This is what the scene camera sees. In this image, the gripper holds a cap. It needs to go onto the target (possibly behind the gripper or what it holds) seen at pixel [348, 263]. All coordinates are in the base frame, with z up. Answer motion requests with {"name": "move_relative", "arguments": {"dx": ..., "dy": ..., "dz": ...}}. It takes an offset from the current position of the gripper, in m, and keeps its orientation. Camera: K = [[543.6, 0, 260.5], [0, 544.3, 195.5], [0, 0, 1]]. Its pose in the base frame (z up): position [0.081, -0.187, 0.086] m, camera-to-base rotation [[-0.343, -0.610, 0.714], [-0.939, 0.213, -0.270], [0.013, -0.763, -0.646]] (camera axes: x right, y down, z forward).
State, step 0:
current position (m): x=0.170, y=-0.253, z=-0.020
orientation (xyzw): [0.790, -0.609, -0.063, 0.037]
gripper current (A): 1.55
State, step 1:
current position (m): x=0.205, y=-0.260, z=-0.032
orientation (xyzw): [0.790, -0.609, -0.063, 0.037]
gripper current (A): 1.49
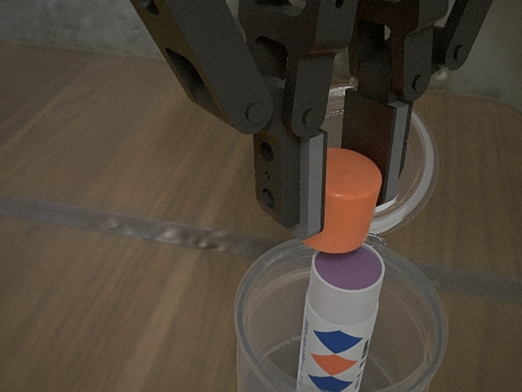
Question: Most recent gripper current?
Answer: 1.49 A

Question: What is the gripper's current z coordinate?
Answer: -0.032 m

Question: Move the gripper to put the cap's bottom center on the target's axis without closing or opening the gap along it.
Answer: {"name": "move_relative", "arguments": {"dx": -0.013, "dy": -0.001, "dz": 0.000}}

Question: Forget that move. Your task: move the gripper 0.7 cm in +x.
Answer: {"name": "move_relative", "arguments": {"dx": 0.007, "dy": 0.000, "dz": 0.000}}
